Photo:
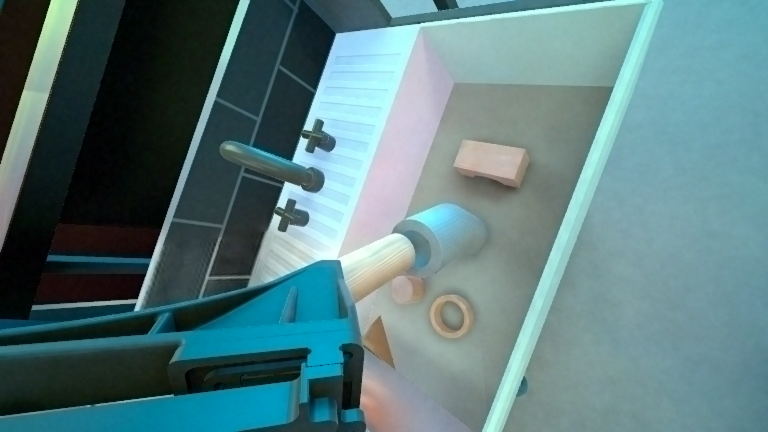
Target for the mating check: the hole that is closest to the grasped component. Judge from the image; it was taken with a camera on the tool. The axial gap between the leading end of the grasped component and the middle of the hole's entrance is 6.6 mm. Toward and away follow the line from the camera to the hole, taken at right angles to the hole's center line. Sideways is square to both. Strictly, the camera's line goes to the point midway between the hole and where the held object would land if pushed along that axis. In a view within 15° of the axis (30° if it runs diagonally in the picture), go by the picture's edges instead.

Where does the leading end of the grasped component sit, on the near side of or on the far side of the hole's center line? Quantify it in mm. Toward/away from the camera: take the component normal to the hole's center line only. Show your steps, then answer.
Leading end at [399, 251], hole at [414, 249]
Gap along the axis ≈ 6.6 mm
Pushed straight in, it lands at [404, 248]
Its miss has a component of 8.6 px to the far side
Scale that way ≈ 0.95 px/mm
Offset = 8.6 / 0.95 = 9.1 mm
=> far side, 9.1 mm
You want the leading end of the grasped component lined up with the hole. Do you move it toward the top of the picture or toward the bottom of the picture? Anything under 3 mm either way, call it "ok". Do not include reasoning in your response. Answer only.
down
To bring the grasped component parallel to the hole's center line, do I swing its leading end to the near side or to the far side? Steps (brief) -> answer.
Leading end at [399, 251]
50 mm back along its center line: [355, 275]
If it were straight, that would be at [353, 276]
The difference has a component of 2.0 px to the near side
At about 0.93 px/mm, that's 2.0 / 0.93 = 2.2 mm
Its tail end leans asin(2.2 / 50) = 3° that way, so its leading end points to the far side
=> near side
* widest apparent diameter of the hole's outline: 40 px
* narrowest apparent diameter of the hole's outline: 30 px
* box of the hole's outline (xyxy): [398, 230, 431, 267]
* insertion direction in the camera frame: [0.64, -0.24, 0.73]
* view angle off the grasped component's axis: 41°
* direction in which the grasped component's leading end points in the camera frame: [0.61, -0.22, 0.76]
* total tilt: 3°
